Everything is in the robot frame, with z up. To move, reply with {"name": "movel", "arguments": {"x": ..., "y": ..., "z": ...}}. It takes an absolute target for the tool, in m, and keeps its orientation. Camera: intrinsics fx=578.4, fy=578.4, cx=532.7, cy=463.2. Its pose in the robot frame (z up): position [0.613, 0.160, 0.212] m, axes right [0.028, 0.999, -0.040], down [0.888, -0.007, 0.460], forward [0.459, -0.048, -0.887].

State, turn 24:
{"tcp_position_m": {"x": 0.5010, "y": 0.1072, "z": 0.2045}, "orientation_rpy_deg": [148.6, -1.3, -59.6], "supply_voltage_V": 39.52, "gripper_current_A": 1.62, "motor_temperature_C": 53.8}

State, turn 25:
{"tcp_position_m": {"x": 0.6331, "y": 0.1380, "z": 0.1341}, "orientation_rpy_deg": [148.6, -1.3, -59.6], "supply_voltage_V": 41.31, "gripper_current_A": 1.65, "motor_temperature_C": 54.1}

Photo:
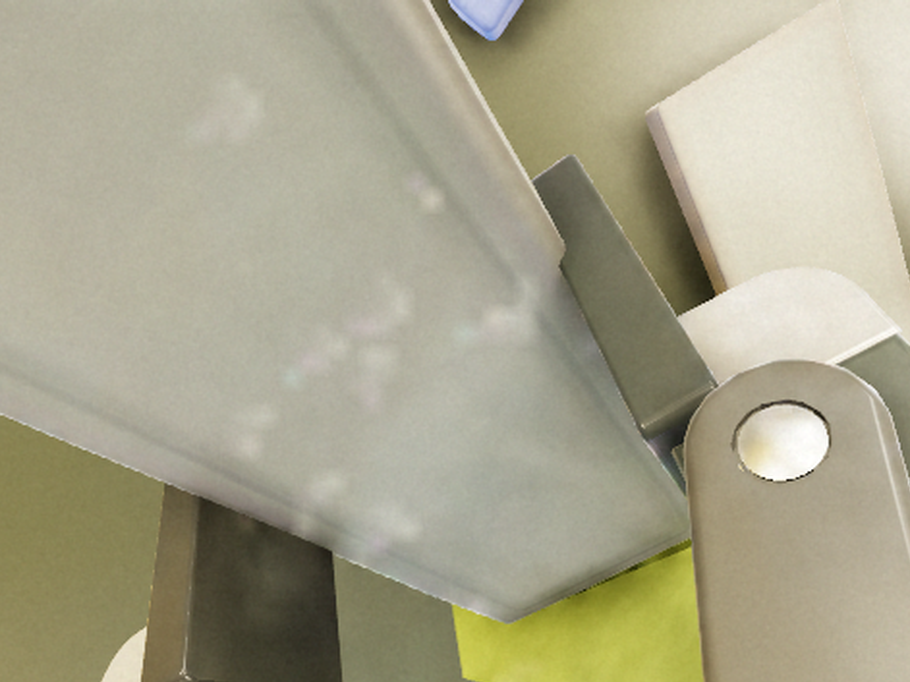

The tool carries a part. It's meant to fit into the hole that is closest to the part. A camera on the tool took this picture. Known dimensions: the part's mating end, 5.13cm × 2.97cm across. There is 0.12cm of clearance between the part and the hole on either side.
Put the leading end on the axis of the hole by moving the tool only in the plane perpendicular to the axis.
{"name": "movel", "arguments": {"x": 0.6310, "y": 0.1397, "z": 0.1323}}
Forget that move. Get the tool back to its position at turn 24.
{"name": "movel", "arguments": {"x": 0.5010, "y": 0.1072, "z": 0.2045}}
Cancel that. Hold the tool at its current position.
{"name": "movel", "arguments": {"x": 0.6331, "y": 0.1380, "z": 0.1341}}
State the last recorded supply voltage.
41.31 V
